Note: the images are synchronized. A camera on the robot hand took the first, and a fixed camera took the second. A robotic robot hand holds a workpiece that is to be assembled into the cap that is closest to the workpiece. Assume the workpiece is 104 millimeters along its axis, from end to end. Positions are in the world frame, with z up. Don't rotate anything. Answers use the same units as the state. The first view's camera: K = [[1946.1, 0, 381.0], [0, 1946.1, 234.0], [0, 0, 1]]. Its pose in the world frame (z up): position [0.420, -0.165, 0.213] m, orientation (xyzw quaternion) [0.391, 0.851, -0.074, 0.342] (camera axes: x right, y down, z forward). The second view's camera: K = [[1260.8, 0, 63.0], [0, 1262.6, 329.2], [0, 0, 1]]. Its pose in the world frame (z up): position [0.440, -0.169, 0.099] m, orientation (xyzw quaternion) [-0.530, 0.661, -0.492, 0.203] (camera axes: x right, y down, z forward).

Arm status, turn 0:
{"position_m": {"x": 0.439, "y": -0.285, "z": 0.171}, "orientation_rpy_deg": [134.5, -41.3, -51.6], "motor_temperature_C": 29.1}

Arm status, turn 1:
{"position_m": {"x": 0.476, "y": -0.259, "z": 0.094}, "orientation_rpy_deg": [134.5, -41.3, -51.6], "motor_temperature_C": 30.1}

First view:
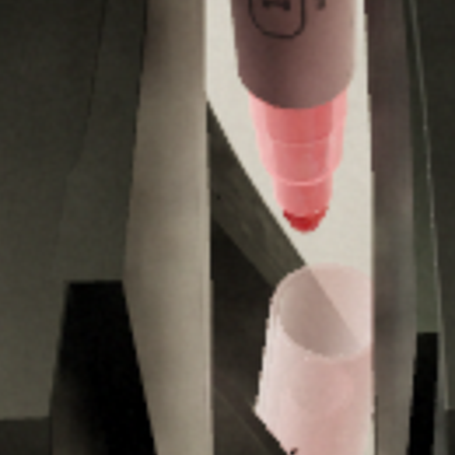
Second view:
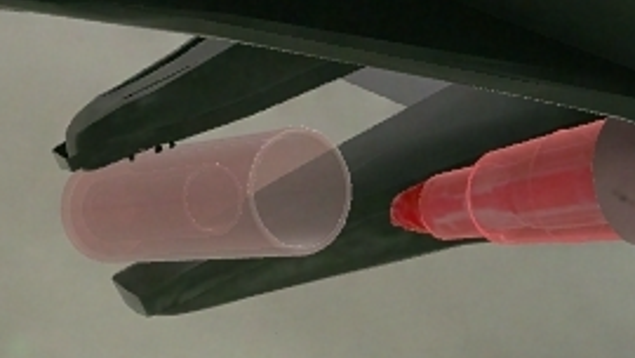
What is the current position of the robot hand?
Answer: {"x": 0.476, "y": -0.259, "z": 0.094}
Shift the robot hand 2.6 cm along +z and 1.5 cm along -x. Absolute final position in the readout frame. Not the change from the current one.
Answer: {"x": 0.461, "y": -0.259, "z": 0.120}
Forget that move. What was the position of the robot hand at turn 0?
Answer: {"x": 0.439, "y": -0.285, "z": 0.171}
